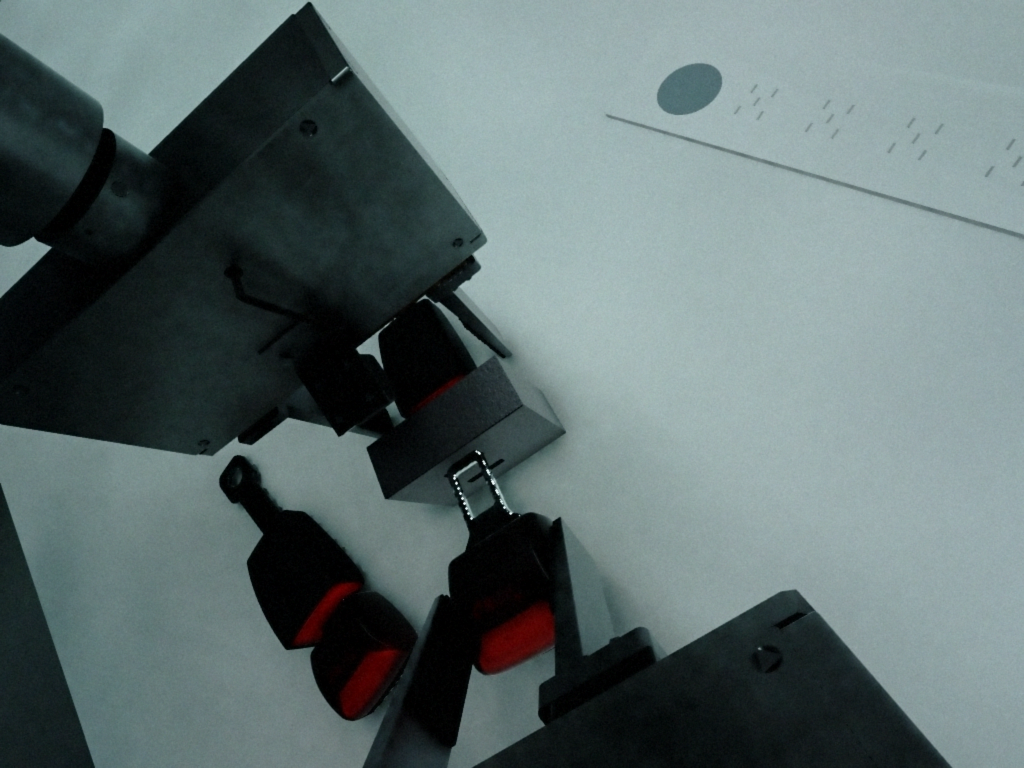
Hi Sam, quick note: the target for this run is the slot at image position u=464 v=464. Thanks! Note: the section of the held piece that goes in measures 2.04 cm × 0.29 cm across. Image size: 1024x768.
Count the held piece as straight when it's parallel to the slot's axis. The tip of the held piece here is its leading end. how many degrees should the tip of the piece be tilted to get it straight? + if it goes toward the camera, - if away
+5.5°
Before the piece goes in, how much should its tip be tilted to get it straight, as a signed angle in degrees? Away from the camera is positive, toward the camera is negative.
-5.5°
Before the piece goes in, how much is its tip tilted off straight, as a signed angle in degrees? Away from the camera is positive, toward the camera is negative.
+5.5°
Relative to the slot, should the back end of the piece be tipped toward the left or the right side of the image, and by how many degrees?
Toward the right side, 1.8 degrees
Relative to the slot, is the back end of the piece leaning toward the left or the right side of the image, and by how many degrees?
Toward the left side, 1.8 degrees
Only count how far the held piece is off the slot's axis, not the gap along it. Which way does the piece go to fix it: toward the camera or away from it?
Away from the camera, 16 mm.
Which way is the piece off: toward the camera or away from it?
Toward the camera, 16 mm.
